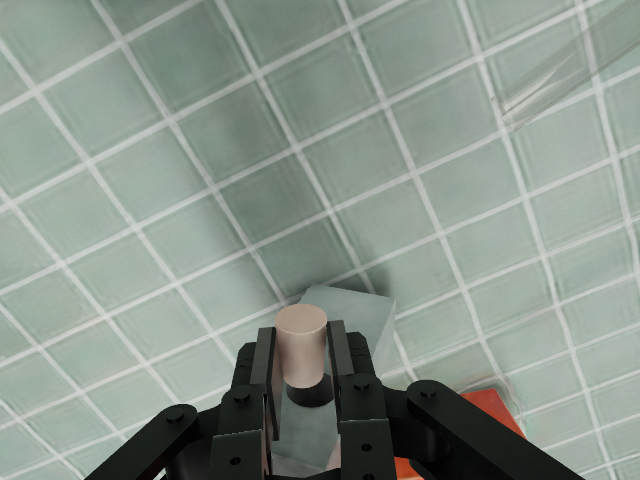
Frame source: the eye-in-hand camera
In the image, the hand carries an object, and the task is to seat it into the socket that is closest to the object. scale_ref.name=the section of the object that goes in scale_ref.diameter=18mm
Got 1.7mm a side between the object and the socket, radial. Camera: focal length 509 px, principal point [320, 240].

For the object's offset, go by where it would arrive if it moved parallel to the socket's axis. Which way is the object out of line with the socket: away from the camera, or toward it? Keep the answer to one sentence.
It is out of line toward the camera.

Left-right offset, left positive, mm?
3.4 mm
